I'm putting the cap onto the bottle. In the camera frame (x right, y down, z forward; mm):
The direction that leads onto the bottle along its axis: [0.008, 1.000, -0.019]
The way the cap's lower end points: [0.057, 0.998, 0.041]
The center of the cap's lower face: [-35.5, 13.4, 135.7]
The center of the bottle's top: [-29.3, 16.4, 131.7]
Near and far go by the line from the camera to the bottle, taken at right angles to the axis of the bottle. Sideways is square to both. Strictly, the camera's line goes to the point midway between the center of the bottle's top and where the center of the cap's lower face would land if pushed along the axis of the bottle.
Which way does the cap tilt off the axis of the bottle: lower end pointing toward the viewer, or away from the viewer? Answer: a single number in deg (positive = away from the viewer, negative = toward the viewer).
2.7

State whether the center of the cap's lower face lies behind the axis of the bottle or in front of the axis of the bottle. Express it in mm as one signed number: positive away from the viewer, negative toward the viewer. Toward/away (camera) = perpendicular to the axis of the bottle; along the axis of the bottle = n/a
5.3

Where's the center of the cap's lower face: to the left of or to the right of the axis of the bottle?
Left
